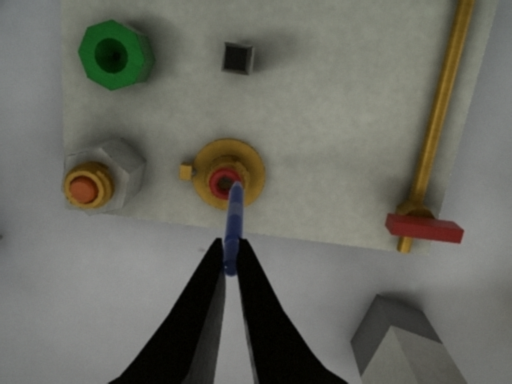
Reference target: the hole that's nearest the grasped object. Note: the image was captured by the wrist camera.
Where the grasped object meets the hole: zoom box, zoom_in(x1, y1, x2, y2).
zoom_in(190, 140, 290, 240)
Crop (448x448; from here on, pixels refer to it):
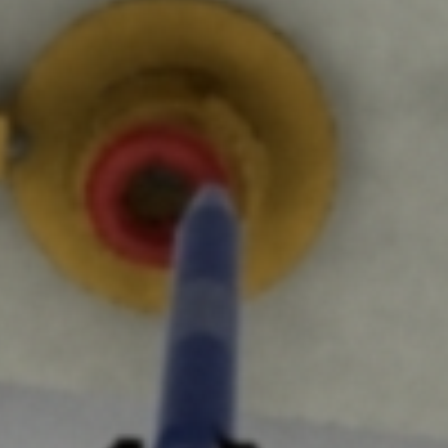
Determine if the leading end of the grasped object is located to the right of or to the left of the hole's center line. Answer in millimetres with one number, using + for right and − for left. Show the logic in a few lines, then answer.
Leading end at (212, 195), hole at (156, 201)
Gap along the axis ≈ 1.4 mm
Pushed straight in, it lands at (213, 192)
Its miss has a component of 51.2 px right
Scale that way ≈ 8.18 px/mm
Offset = 51.2 / 8.18 = 6.3 mm
Answer: 6.3
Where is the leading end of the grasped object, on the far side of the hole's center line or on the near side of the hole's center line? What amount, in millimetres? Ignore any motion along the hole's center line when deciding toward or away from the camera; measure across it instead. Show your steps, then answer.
Leading end at (212, 195), hole at (156, 201)
Gap along the axis ≈ 1.4 mm
Pushed straight in, it lands at (213, 192)
Its miss has a component of 26.9 px to the near side
Scale that way ≈ 7.81 px/mm
Offset = 26.9 / 7.81 = 3.4 mm
Answer: 3.4 mm to the near side
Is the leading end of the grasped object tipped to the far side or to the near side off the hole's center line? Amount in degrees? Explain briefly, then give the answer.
Leading end at (212, 195)
50 mm back along its center line: (197, 412)
If it were straight, that would be at (171, 340)
The difference has a component of 62.5 px to the far side
At about 9.66 px/mm, that's 62.5 / 9.66 = 6.5 mm
Its tail end leans asin(6.5 / 50) = 7° that way, so its leading end points to the near side
Answer: 7 degrees to the near side
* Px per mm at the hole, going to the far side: 7.8
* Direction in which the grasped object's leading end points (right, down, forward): [-0.01, -0.44, 0.90]
